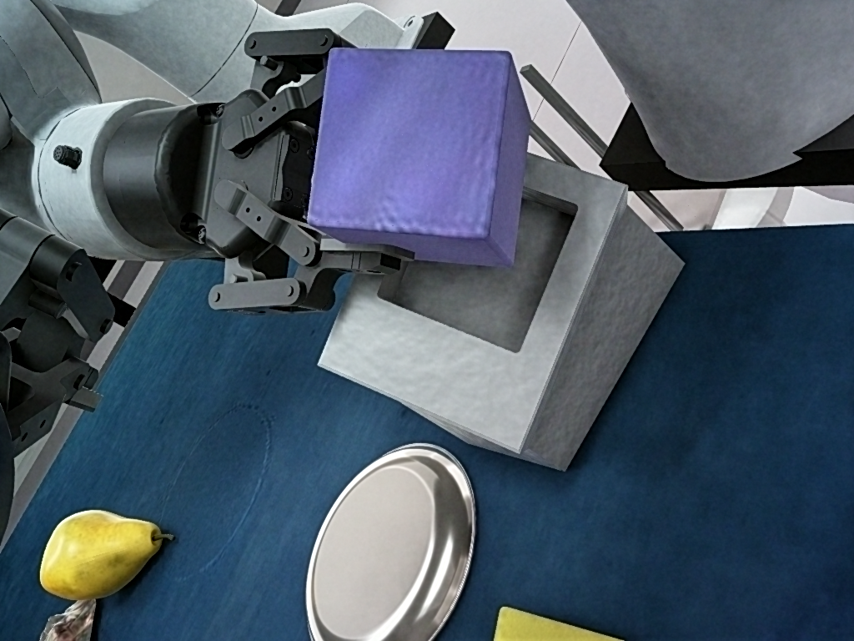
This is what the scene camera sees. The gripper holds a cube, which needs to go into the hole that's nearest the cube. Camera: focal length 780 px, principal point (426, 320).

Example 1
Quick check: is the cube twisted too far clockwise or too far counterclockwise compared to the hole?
counterclockwise
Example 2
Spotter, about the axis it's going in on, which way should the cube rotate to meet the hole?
Clockwise
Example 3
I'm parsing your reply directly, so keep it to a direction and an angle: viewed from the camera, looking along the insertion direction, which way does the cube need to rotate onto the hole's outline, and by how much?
clockwise 15°
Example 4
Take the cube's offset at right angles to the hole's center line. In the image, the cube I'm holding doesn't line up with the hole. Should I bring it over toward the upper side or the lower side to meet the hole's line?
lower
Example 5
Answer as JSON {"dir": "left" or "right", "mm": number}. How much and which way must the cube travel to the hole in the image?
{"dir": "right", "mm": 12.9}
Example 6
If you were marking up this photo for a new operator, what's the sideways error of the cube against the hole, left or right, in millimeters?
Left, 12.9 mm
